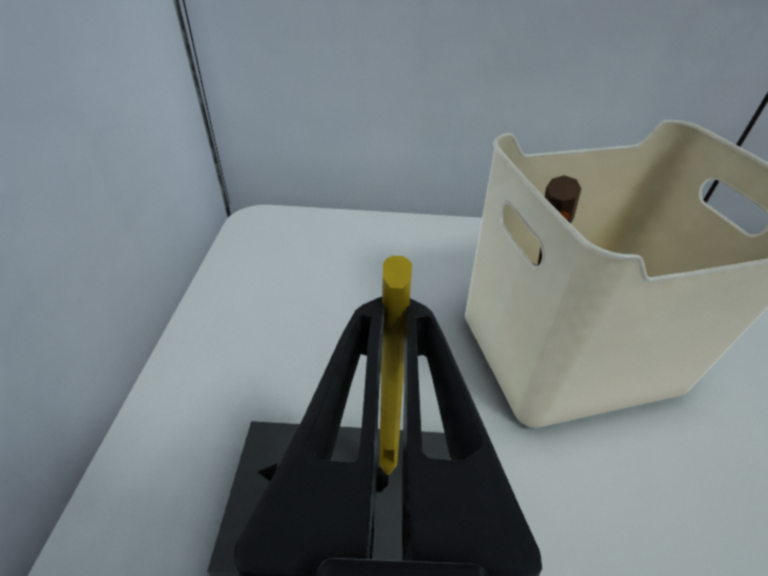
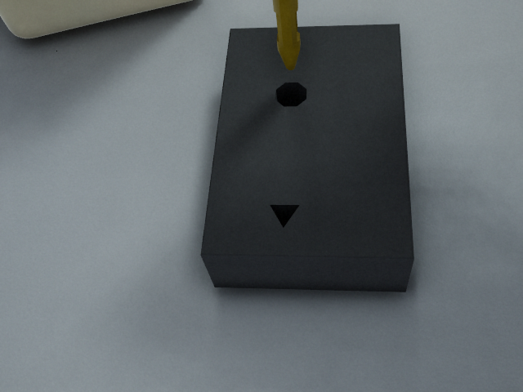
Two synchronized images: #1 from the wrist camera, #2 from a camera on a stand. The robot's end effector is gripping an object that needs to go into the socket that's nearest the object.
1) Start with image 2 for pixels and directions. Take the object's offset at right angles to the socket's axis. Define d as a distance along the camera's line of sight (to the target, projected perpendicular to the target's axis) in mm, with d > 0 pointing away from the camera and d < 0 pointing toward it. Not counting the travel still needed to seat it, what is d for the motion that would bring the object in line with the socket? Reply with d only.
-4.6
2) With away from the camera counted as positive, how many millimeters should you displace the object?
-4.6 mm
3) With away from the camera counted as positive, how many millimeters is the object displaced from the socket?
4.6 mm
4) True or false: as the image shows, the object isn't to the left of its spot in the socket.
True
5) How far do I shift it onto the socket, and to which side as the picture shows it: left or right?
0.8 mm to the left
